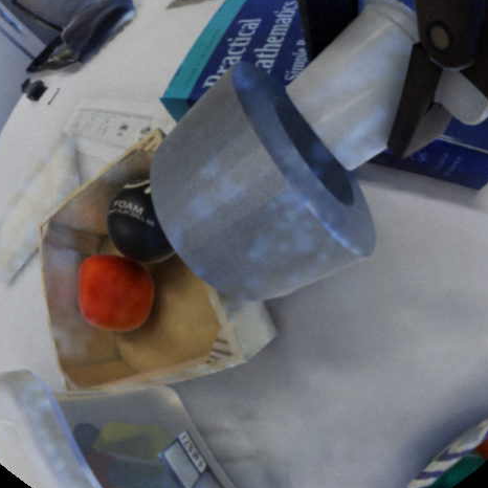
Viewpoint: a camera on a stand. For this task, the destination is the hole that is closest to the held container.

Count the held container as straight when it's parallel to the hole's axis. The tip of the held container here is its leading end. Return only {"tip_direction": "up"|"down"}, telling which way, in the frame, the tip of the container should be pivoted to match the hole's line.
{"tip_direction": "up"}

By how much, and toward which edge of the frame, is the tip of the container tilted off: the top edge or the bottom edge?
2° toward the bottom edge

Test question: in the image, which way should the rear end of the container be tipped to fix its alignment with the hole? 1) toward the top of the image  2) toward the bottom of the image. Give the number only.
2

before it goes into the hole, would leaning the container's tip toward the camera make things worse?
yes

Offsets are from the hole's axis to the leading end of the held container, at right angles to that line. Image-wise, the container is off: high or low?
High
